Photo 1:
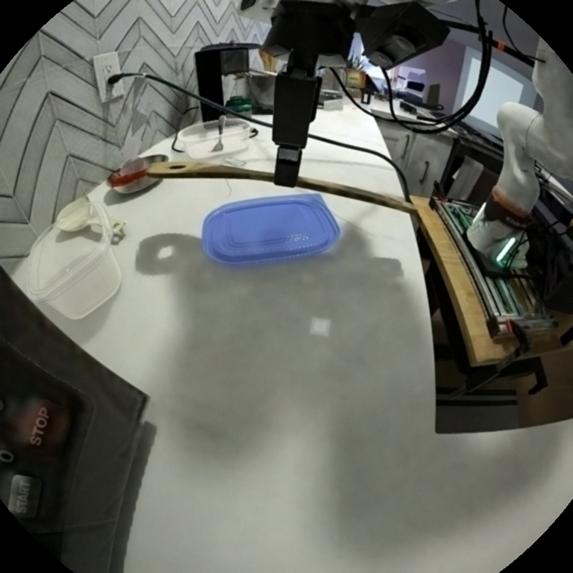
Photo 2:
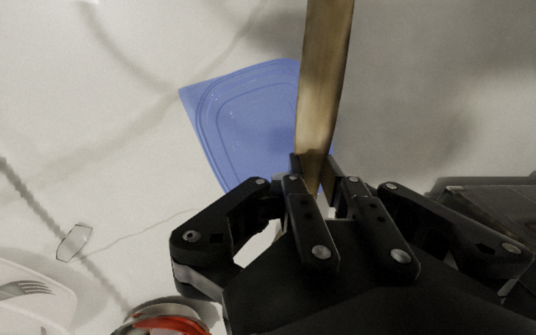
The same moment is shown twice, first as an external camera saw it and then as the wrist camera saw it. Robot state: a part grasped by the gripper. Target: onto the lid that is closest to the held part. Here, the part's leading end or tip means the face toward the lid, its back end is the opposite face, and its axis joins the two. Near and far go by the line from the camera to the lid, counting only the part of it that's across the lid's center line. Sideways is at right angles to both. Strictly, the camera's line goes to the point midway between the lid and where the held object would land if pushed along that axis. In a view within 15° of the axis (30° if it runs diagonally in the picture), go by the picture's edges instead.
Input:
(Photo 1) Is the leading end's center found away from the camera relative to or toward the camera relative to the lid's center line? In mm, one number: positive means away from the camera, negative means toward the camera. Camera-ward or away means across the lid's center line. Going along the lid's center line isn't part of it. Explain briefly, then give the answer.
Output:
Photo 1: leading end at [270, 181], lid at [269, 222]
Photo 2: leading end at [309, 182], lid at [272, 151]
Let g be the gap along the axis, d the offset away from photo 1's camera, and s the offset to the right in photo 1
s ≈ 2.8 mm
In photo 1 it looks 41.1 mm out along the axis: 0.81 g + 0.59 d = 41.1
In photo 2 it looks 15.8 mm across the axis (right is positive): -0.96 d + 0.26 s = 15.8
Solving: g = 62.2 mm, d = -15.7 mm
Answer: -15.7

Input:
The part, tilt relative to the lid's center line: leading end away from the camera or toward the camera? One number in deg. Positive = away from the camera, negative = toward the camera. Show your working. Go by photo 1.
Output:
If it were straight, the part would be seen about 63° from end-on
It's seen about 75° from end-on
Its back end leans 75 - 63 = 12° away from the camera, so its leading end points toward the camera
Answer: -12

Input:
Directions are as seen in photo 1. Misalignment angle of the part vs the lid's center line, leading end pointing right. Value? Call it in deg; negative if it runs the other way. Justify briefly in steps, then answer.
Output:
Leading end at [270, 181]
10 mm back along its center line: [271, 172]
If it were straight, that would be at [270, 172]
The difference has a component of 1.5 px right
At about 1.05 px/mm, that's 1.5 / 1.05 = 1.4 mm
Its back end leans asin(1.4 / 10) = 8° that way, so its leading end points left
Answer: -8
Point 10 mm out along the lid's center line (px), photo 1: [269, 216]
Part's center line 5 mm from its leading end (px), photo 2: [310, 186]
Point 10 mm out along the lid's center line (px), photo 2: [274, 156]
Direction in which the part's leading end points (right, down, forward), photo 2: [0.02, -0.43, 0.90]
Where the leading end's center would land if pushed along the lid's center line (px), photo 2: [287, 145]
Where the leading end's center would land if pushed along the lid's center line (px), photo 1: [272, 230]

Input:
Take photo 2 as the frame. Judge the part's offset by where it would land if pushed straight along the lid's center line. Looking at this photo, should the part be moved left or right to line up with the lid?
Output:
It should be moved left.

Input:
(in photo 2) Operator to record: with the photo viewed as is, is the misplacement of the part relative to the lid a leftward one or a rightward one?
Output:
Rightward
